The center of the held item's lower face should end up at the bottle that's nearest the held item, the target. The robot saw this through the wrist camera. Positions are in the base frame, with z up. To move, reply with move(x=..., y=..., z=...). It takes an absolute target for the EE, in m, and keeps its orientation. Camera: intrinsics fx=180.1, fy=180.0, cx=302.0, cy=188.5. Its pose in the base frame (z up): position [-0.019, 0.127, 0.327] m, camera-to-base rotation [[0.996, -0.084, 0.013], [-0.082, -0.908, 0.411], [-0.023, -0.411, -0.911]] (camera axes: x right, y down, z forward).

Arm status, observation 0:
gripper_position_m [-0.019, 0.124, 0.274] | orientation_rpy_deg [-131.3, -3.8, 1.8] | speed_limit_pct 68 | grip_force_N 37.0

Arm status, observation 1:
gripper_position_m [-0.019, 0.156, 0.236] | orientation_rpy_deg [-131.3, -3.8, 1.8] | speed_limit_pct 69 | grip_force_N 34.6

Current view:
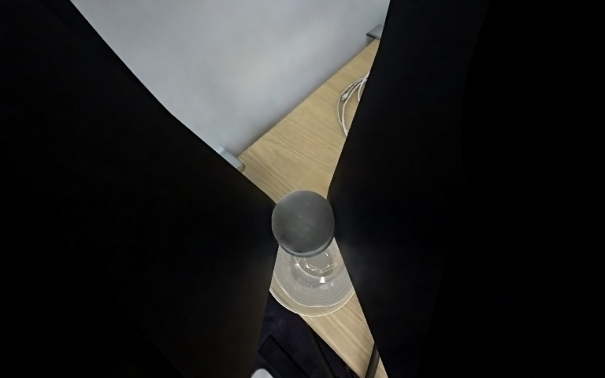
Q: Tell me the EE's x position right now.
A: -0.019 m
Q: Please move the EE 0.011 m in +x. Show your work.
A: Now at [-0.019, 0.156, 0.236]
Move by [0.011, 0.000, 0.000]
x: -0.019 + 0.011 = -0.008
y: 0.156 + 0.000 = 0.156
z: 0.236 + 0.000 = 0.236
So: move(x=-0.008, y=0.156, z=0.236)
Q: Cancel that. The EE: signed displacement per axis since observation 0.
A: [0.000, 0.032, -0.038]
